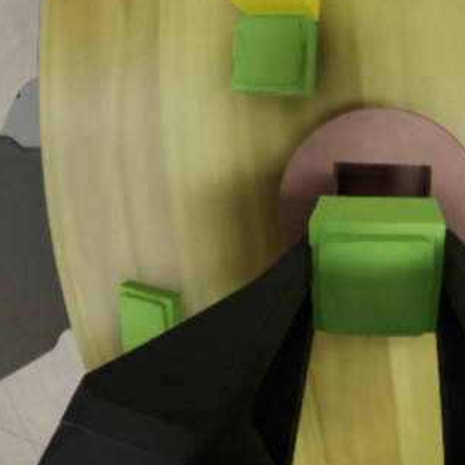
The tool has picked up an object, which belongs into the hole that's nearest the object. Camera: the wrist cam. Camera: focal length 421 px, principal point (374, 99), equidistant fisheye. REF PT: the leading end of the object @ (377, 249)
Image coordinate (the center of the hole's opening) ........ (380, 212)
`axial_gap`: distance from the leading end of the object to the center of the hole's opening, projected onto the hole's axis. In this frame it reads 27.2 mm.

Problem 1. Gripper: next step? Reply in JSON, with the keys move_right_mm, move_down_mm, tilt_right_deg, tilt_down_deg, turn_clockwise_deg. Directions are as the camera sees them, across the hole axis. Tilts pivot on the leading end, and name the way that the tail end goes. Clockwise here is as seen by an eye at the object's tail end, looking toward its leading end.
{"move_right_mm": 0.3, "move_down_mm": -5.7, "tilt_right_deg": -1, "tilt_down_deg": -10, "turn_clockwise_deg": 1}

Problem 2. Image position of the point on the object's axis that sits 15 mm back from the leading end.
(376, 274)

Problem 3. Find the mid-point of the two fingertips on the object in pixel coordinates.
(378, 247)

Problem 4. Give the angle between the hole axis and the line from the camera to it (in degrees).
11

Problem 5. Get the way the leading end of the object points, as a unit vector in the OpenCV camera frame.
[0.03, -0.09, 1.00]

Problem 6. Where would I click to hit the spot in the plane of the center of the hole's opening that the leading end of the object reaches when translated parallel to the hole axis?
(379, 228)

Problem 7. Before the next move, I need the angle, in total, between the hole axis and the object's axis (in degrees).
10
